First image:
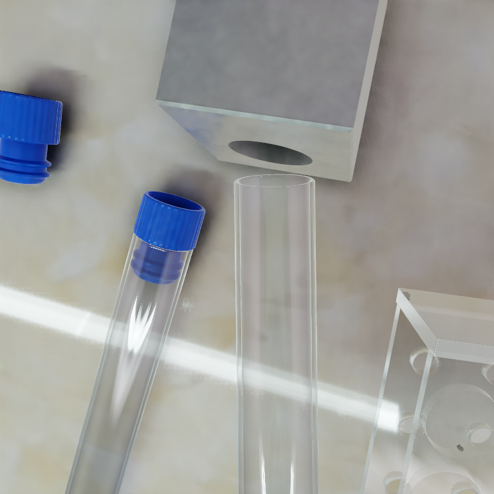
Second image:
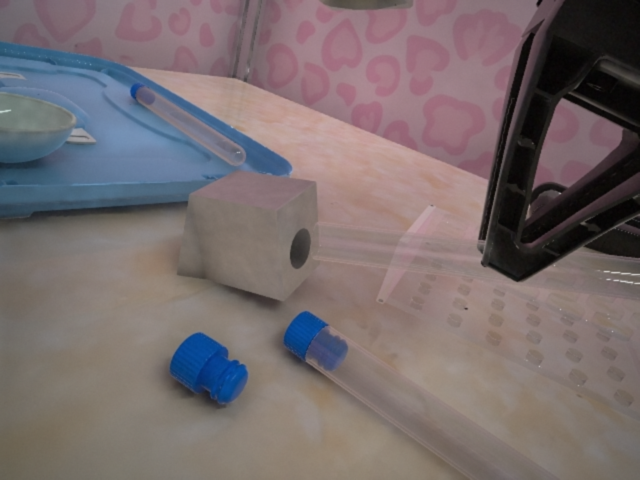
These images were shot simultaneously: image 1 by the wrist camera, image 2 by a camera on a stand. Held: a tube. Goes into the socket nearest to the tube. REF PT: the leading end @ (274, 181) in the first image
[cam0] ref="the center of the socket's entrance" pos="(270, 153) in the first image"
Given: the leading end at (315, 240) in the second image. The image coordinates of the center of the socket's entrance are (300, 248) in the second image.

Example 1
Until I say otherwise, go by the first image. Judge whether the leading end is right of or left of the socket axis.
right
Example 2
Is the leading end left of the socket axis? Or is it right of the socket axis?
right
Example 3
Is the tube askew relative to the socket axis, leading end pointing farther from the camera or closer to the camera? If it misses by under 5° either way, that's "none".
none
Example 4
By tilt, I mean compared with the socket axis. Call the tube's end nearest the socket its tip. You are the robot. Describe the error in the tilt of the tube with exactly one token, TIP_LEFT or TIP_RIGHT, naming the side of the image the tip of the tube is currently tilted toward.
TIP_LEFT
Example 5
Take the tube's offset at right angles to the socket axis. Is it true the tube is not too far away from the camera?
Yes
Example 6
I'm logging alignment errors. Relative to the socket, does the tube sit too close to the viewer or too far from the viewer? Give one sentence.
It sits too close to the viewer.
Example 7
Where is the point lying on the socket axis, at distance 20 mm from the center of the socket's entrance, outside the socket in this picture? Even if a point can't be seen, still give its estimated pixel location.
(249, 253)
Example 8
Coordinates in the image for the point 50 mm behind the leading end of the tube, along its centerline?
(277, 450)
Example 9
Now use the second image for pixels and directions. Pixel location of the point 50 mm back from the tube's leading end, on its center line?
(444, 255)
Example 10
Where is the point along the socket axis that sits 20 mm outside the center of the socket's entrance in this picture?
(345, 258)
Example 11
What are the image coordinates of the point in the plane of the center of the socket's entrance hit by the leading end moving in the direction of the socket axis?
(303, 237)
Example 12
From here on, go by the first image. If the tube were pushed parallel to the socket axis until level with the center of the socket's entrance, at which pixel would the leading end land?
(280, 151)
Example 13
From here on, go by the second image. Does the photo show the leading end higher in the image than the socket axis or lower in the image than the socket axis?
higher
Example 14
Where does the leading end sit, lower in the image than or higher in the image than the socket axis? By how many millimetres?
higher, 4.6 mm
